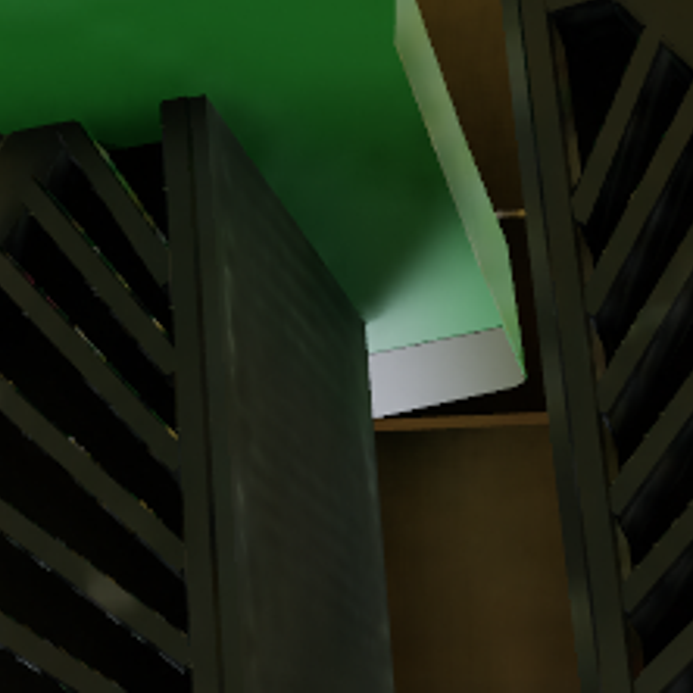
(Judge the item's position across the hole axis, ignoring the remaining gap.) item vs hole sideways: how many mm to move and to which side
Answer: 1.8 mm, right
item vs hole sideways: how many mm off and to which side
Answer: 1.8 mm, left
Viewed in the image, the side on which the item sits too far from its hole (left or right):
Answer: Left
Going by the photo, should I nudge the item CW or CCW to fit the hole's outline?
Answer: Nudge it 5.9° CW.
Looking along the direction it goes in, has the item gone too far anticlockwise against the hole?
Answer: Yes
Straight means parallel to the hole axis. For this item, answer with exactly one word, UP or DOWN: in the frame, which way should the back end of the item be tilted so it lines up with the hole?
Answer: DOWN
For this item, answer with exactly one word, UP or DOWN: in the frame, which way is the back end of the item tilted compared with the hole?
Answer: UP
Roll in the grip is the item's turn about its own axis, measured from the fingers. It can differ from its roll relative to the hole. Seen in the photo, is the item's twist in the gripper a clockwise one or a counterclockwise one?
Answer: It's a counterclockwise twist.
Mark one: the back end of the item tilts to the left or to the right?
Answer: left
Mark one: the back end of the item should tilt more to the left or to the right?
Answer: right
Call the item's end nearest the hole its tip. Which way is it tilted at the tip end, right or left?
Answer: right
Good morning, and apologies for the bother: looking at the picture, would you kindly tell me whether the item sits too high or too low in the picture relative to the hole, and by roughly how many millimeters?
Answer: Too low, by 1.4 mm
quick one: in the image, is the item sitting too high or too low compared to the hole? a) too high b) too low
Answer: b
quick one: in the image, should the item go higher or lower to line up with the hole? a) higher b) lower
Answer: a
